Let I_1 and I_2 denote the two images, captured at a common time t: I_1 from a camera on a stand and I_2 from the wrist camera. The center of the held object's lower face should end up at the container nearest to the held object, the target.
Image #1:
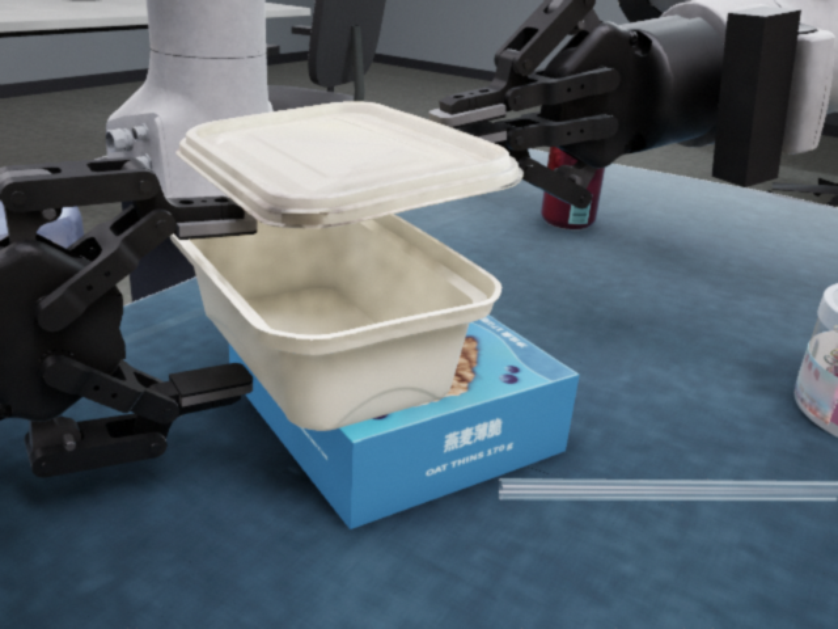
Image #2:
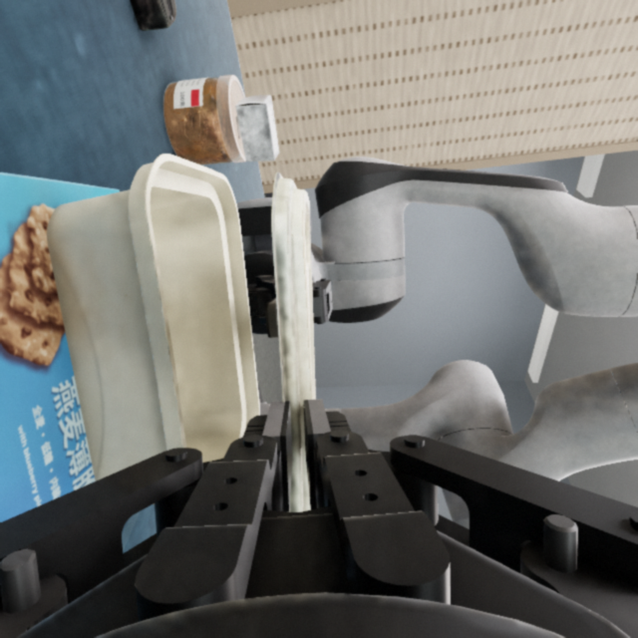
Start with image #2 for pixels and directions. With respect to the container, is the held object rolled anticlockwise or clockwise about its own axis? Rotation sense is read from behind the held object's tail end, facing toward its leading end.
Clockwise

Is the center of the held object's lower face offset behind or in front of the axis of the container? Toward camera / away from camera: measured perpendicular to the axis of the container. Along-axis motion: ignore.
In front

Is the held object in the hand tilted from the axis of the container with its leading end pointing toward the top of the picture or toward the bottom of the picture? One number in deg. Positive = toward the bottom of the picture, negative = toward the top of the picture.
-1

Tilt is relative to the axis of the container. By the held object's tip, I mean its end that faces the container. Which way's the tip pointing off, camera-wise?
Toward the camera.

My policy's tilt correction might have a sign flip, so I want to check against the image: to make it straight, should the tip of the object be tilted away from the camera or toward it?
The tip should be tilted away from the camera.
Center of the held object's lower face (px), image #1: [336, 161]
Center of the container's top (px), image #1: [321, 248]
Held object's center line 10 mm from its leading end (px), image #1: [335, 142]
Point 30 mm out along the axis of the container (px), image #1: [322, 190]
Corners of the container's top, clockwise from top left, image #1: [149, 208], [350, 187], [529, 295], [273, 350]
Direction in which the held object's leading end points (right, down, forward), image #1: [0.04, 0.89, 0.45]
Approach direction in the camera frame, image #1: [-0.07, 0.90, 0.43]
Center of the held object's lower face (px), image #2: [291, 376]
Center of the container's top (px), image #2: [222, 338]
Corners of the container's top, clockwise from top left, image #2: [137, 139], [236, 178], [263, 436], [201, 571]
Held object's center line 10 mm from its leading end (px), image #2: [310, 375]
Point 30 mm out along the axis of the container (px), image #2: [276, 336]
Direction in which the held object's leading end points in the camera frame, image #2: [-1.00, 0.03, 0.00]
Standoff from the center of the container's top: 39 mm
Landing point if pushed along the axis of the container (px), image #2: [216, 379]
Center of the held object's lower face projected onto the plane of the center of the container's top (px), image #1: [335, 233]
